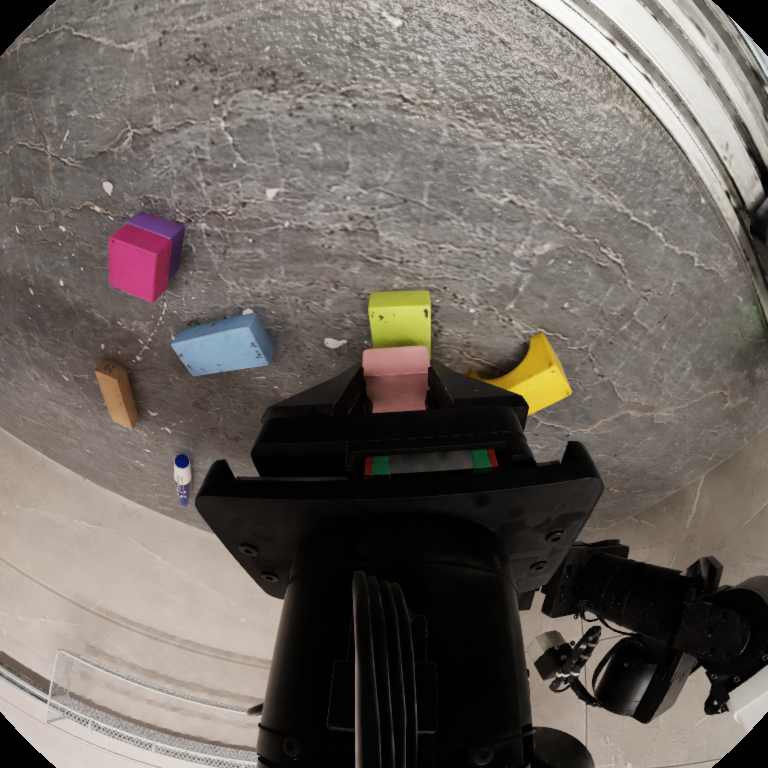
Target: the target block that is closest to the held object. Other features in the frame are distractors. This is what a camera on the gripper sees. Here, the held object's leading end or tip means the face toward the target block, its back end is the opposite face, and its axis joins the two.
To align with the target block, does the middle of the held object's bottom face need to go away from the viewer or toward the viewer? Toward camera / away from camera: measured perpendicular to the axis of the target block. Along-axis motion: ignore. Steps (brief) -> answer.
Leading end at (398, 381), target block at (402, 355)
Gap along the axis ≈ 10.6 mm
Pushed straight on, it lands at (399, 367)
Its miss has a component of 12.2 px away from the viewer
Scale that way ≈ 1.38 px/mm
Offset = 12.2 / 1.38 = 8.8 mm
So: toward
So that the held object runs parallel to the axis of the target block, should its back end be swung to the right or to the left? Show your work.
Leading end at (398, 381)
10 mm back along its center line: (399, 398)
If it were straight, that would be at (398, 395)
The difference has a component of 1.5 px to the right
At about 1.99 px/mm, that's 1.5 / 1.99 = 0.8 mm
Its back end leans asin(0.8 / 10) = 5° that way, so its leading end points to the left
So: left
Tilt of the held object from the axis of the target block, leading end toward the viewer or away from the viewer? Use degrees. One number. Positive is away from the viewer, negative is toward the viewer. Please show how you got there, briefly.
Leading end at (398, 381)
10 mm back along its center line: (399, 398)
If it were straight, that would be at (398, 395)
The difference has a component of 2.8 px away from the viewer
At about 1.32 px/mm, that's 2.8 / 1.32 = 2.1 mm
Its back end leans asin(2.1 / 10) = 12° that way, so its leading end points toward the viewer
So: -12
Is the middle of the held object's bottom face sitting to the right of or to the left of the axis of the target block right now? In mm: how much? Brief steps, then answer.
Leading end at (398, 381), target block at (402, 355)
Gap along the axis ≈ 10.6 mm
Pushed straight on, it lands at (399, 367)
Its miss has a component of 2.6 px to the left
Scale that way ≈ 1.88 px/mm
Offset = 2.6 / 1.88 = 1.4 mm
So: left, 1.4 mm
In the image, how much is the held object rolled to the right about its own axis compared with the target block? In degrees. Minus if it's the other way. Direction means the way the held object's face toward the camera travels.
0
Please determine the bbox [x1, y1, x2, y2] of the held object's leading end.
[362, 343, 428, 409]
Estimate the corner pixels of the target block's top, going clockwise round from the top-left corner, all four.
(366, 307), (431, 305), (430, 393), (379, 394)
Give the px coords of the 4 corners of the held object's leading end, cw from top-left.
(362, 348), (428, 343), (426, 406), (376, 409)
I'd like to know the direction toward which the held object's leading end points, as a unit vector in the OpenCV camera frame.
[-0.02, -0.86, 0.52]
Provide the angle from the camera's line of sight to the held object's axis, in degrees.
58°
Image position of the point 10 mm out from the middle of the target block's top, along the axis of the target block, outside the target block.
(402, 368)
